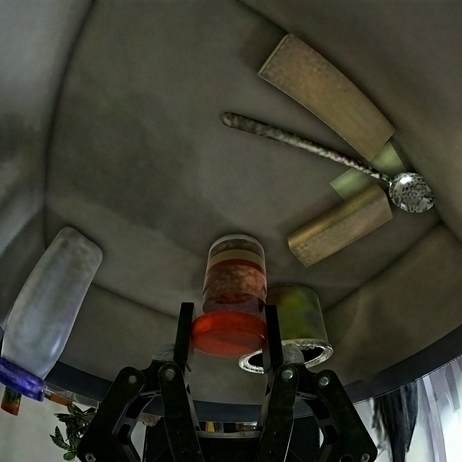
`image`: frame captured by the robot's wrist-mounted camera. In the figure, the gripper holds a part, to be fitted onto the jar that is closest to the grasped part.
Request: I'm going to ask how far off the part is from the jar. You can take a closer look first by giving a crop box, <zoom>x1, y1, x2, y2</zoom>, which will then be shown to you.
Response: <zoom>170, 260, 320, 410</zoom>
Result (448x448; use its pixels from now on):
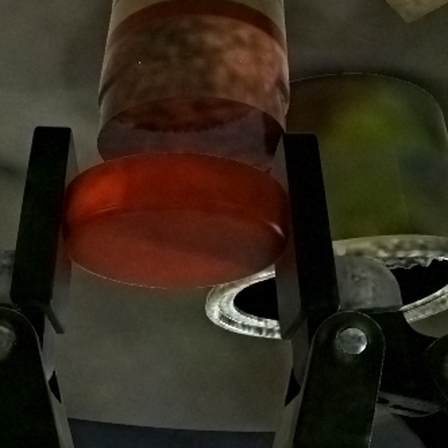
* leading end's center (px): (175, 206)
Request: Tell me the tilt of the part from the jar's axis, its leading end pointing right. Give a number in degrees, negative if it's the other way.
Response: 0
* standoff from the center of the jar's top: 14.8 mm
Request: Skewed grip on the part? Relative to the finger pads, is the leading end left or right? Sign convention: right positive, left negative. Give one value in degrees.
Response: +1
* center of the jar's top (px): (191, 148)
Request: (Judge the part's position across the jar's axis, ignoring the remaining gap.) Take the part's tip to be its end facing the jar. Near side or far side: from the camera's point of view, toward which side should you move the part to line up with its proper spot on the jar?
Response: Far side
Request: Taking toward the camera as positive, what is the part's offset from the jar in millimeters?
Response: 2.7 mm
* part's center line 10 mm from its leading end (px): (174, 252)
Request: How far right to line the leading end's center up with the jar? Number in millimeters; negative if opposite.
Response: +3.1
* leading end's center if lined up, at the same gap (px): (191, 212)
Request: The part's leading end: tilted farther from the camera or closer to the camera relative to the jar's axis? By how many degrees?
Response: 1 deg farther
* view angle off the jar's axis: 60 deg
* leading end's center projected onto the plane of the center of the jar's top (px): (176, 142)
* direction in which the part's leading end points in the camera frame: [0.01, -0.63, 0.77]
